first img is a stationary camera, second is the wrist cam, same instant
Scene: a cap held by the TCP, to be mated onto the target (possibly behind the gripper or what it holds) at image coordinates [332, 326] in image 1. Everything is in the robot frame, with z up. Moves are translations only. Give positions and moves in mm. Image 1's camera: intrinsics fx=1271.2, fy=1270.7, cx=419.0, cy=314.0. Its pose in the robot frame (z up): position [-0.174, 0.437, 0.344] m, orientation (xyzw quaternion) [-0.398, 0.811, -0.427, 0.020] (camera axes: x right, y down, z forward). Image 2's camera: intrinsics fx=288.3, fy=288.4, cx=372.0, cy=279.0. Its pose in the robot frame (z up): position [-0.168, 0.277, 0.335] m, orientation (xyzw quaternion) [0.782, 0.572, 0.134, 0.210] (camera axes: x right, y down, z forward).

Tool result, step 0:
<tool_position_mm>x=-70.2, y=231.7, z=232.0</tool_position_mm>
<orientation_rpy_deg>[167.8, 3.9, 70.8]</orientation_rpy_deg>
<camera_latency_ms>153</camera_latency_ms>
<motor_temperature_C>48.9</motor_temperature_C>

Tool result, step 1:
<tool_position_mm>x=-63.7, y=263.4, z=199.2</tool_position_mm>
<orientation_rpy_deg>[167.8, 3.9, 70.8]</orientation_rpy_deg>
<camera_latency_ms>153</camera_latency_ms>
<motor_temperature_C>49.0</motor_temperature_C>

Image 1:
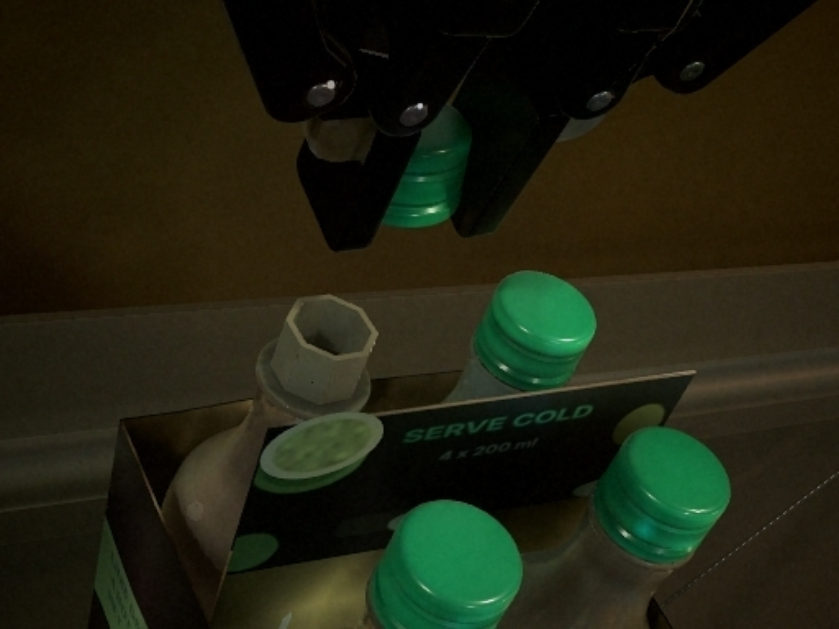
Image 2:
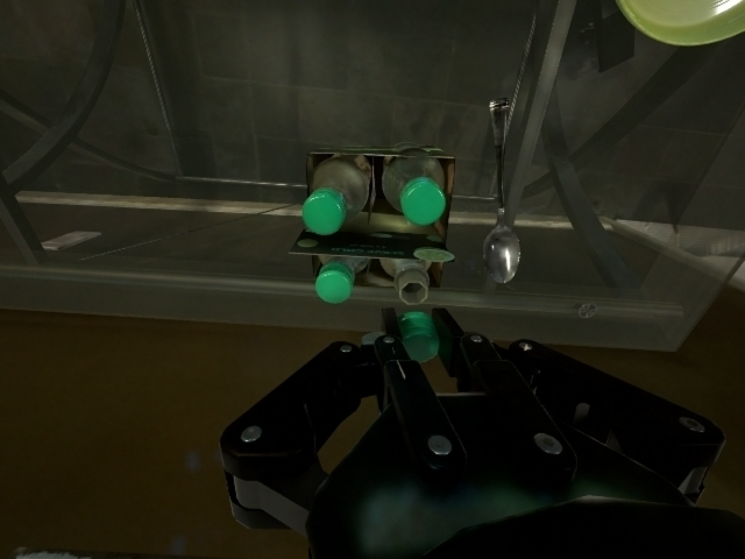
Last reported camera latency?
153 ms
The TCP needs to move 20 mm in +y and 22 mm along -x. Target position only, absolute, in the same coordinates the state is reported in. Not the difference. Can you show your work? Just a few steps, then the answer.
Now at x=-63.7, y=263.4, z=199.2
Move by x=-22.0, y=20.0, z=0.0
x: -63.7 - 22.0 = -85.7
y: 263.4 + 20.0 = 283.4
z: 199.2 + 0.0 = 199.2
Answer: x=-85.7, y=283.4, z=199.2
